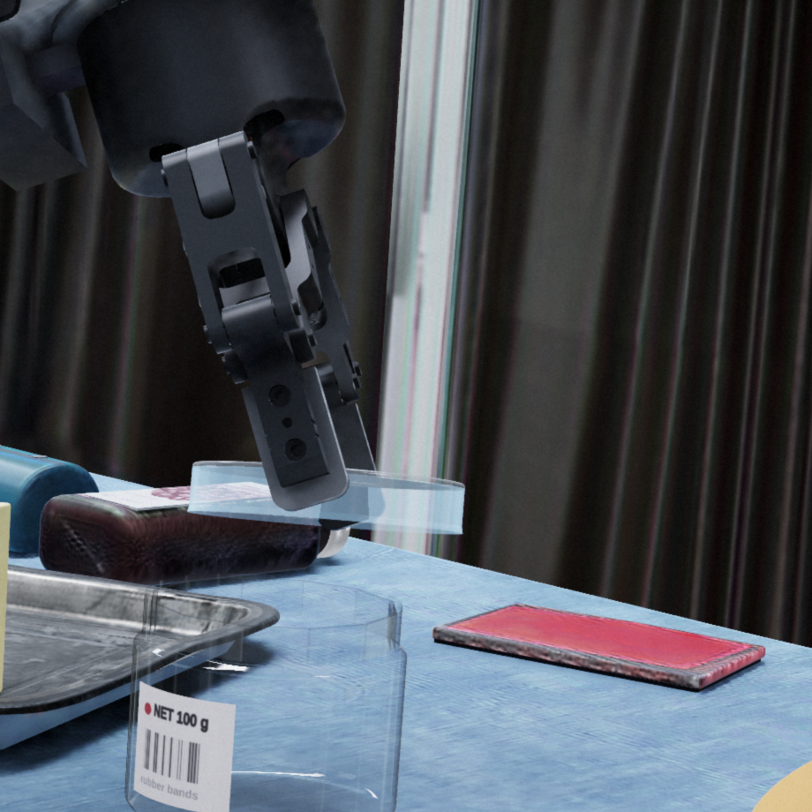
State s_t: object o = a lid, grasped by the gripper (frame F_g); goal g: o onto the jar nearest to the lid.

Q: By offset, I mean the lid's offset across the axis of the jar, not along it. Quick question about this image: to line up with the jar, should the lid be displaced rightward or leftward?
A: It should be displaced leftward.
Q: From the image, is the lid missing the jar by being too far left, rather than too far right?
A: No
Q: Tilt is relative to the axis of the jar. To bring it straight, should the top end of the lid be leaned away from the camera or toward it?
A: Lean it 11 degrees toward the camera.
